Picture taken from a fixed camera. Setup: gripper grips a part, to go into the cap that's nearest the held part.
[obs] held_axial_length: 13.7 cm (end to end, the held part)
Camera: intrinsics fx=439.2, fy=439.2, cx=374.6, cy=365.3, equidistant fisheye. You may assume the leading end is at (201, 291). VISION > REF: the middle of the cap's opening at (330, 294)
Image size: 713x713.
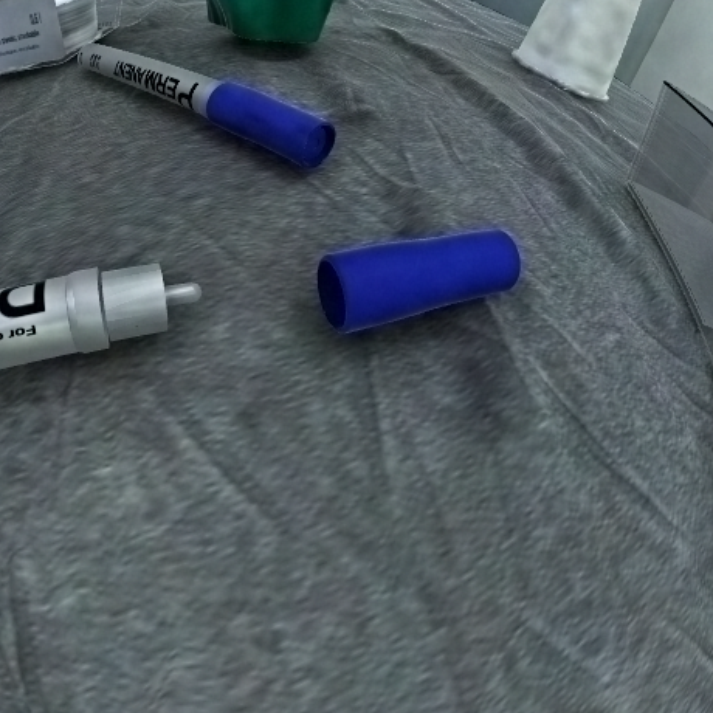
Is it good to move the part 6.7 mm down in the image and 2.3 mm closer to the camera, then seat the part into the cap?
No. Tilt the part's rear end 5° down in the image and 7° farther from the camera, pivoting on its leading end. Then make that move, and slide it straight in.
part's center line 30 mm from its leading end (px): (49, 318)
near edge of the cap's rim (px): (343, 293)
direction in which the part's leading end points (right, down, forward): [0.84, -0.19, 0.51]
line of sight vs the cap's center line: 71°
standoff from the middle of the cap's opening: 24.9 mm
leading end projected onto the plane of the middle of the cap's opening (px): (320, 263)
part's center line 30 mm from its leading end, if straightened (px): (56, 332)
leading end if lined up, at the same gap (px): (210, 325)
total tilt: 9°
